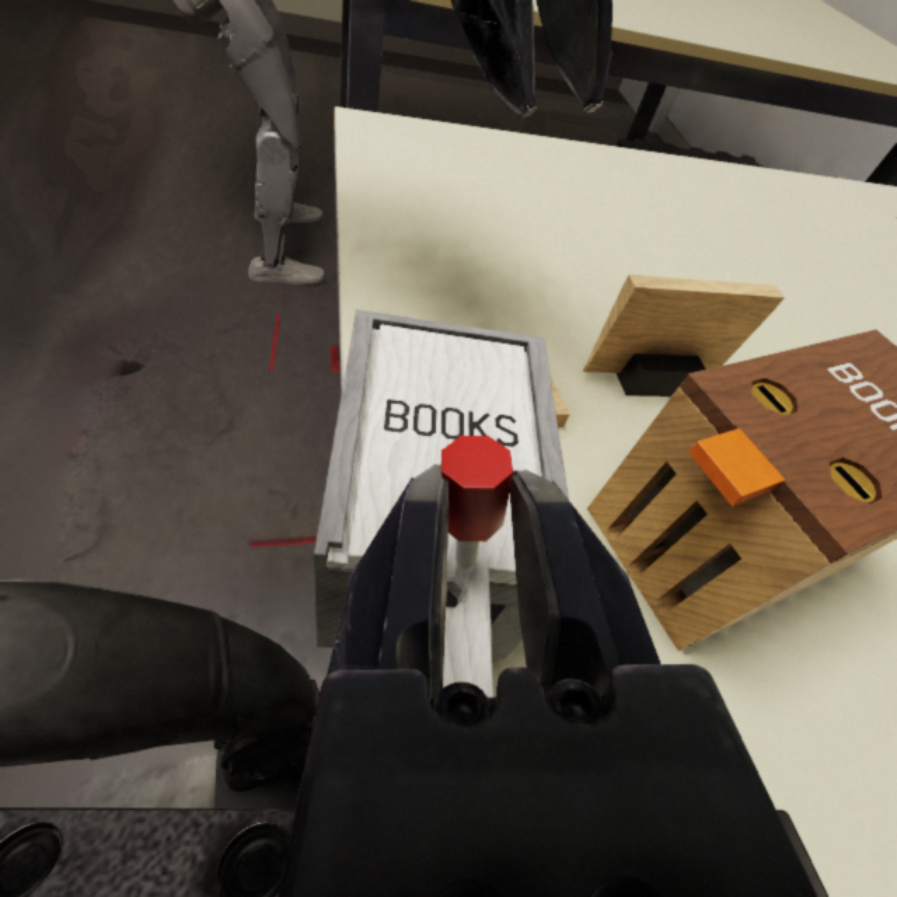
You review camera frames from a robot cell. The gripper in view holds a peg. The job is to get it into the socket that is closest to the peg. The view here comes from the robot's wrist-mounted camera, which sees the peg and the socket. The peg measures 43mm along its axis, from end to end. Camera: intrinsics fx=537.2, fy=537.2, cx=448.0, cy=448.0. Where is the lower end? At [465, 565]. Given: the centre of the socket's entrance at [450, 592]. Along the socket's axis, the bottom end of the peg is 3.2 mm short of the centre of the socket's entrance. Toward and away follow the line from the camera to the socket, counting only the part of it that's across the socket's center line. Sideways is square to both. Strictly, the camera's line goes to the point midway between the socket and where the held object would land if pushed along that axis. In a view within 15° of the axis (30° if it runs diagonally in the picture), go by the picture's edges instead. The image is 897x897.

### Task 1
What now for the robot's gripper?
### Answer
Swing the peg's tail end 10 deg right, pivoting on its lower end. Move the peg 7.6 mm closer to the camera. Then push it straight in.
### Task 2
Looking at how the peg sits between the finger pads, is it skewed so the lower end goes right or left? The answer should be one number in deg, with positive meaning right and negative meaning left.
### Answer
-3
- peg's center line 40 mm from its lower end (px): [475, 469]
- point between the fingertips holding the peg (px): [472, 487]
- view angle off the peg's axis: 31 deg
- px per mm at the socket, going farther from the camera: 3.5
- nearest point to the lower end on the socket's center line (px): [452, 588]
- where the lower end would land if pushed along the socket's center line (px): [462, 570]
